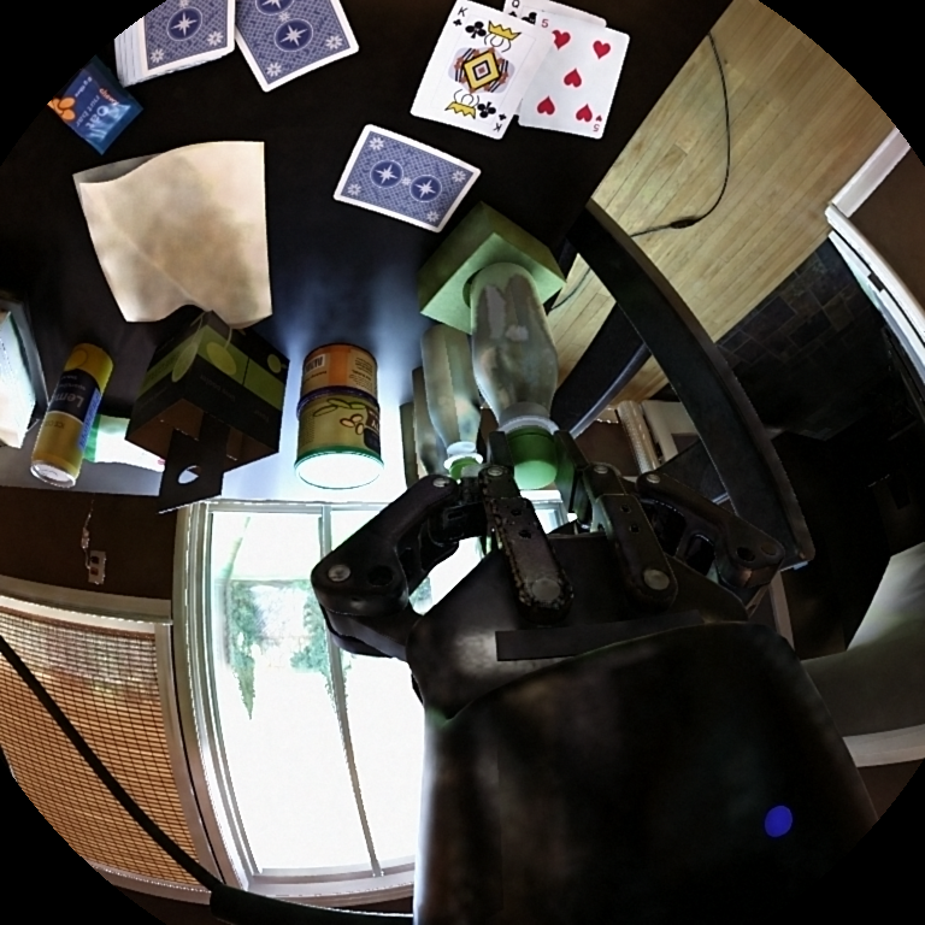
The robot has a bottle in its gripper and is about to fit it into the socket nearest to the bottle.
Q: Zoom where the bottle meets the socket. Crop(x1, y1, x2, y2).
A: crop(300, 230, 690, 620)
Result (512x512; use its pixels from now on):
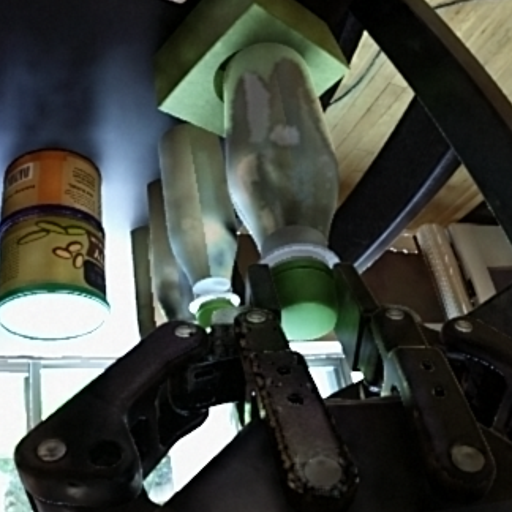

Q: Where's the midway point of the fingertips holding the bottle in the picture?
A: (298, 288)

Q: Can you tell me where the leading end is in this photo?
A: (267, 81)

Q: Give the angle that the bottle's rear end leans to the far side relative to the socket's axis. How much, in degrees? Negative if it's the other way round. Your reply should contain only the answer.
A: -14

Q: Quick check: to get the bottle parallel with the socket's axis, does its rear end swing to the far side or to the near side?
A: Far side

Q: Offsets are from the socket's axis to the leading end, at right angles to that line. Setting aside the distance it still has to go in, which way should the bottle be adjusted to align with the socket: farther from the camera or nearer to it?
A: Farther

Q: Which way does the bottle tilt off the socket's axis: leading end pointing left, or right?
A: Right

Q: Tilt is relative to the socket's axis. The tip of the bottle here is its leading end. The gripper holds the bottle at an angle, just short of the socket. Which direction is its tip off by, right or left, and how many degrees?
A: Right, 4 degrees

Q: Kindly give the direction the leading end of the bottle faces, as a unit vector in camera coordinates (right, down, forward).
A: [0.00, -0.81, 0.59]

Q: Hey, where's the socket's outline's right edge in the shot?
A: (297, 67)

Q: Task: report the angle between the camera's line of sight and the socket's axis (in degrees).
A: 41°

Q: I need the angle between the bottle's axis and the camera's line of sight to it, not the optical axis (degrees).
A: 28°

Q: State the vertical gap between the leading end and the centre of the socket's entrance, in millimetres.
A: 7.4 mm

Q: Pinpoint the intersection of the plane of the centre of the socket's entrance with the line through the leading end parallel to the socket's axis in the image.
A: (264, 73)

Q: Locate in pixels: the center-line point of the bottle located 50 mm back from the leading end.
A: (275, 128)

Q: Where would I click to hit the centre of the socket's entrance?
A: (256, 79)
